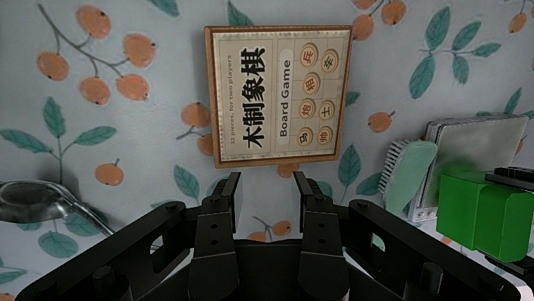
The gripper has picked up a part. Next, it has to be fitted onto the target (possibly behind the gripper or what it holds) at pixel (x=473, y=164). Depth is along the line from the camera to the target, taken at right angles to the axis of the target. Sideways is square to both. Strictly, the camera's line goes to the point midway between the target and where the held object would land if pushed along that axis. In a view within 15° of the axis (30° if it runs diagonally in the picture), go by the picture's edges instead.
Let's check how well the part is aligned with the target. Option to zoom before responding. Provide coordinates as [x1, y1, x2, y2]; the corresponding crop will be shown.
[264, 31, 534, 301]
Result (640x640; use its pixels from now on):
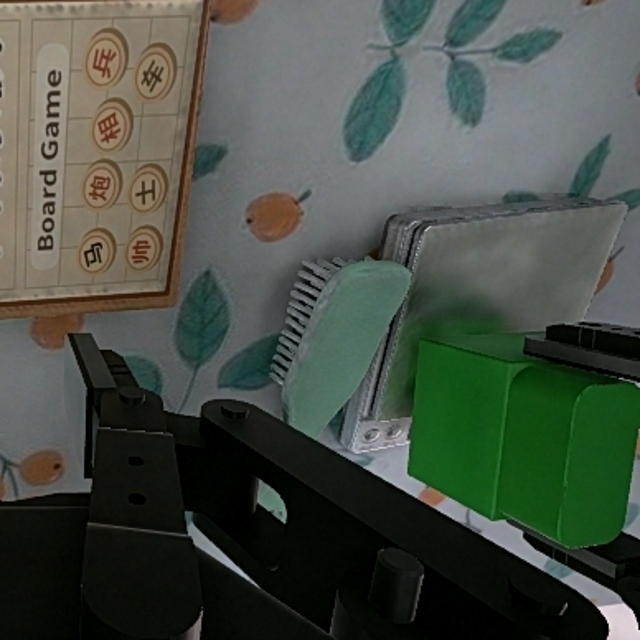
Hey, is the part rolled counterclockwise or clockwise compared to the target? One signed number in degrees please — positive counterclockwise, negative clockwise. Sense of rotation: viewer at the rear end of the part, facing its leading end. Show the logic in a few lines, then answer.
Across its leading end, its midline runs from (467, 468) to (482, 333)
Matched to the target, that would run from (472, 468) to (476, 334)
So it's rolled about 5° clockwise
Final answer: -5
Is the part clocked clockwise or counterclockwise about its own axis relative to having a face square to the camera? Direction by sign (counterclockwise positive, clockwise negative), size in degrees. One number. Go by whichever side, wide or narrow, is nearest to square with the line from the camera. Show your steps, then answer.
Across its leading end, its midline runs from (467, 468) to (482, 333)
Square to the camera, that would run from (446, 466) to (503, 337)
So it's rolled about 21° counterclockwise
Final answer: +21
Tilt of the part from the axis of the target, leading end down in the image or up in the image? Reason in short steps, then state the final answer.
Leading end at (474, 402)
50 mm back along its center line: (608, 450)
If it were straight, that would be at (600, 480)
The difference has a component of 31.5 px up in the image
At about 2.95 px/mm, that's 31.5 / 2.95 = 10.7 mm
Its rear end leans asin(10.7 / 50) = 12° that way, so its leading end points down in the image
Final answer: down
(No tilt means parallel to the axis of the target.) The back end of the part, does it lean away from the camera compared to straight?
No
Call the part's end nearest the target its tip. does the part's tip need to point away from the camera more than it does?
no
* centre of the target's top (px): (497, 317)
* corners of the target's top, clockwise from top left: (421, 225), (632, 200), (559, 393), (374, 424)
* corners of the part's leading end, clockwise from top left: (418, 337), (543, 330), (526, 462), (406, 474)
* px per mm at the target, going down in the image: 2.4
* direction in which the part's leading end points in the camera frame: [-0.16, -0.14, 0.98]
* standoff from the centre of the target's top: 14.5 mm
